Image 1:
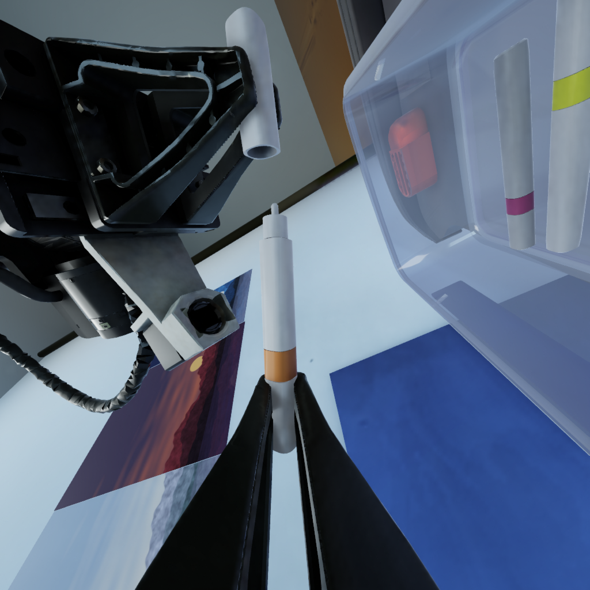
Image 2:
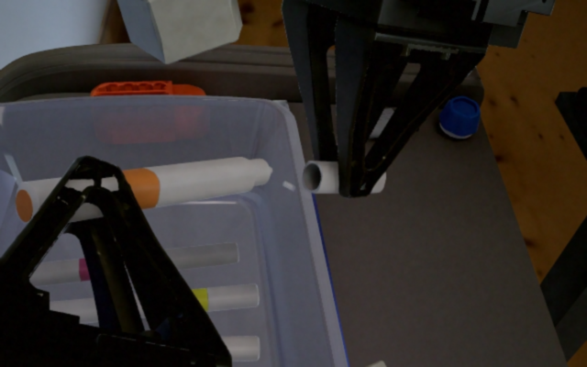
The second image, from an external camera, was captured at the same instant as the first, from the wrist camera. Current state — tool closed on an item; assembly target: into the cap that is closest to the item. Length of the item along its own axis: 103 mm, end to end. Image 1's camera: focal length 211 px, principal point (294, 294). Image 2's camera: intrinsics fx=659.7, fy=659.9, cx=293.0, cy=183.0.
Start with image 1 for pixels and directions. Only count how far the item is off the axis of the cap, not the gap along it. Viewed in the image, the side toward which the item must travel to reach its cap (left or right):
Left

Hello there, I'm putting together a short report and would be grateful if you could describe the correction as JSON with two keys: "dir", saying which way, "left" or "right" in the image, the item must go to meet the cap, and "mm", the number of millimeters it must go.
{"dir": "left", "mm": 2.2}

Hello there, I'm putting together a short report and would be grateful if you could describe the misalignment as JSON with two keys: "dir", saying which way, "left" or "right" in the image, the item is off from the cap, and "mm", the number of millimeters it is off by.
{"dir": "right", "mm": 2.2}

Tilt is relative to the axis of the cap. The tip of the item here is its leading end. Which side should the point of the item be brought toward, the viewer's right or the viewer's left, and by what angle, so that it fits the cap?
The viewer's left, 5.2°

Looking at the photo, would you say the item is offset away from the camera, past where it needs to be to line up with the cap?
Yes

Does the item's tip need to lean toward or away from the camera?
It needs to lean toward the camera.
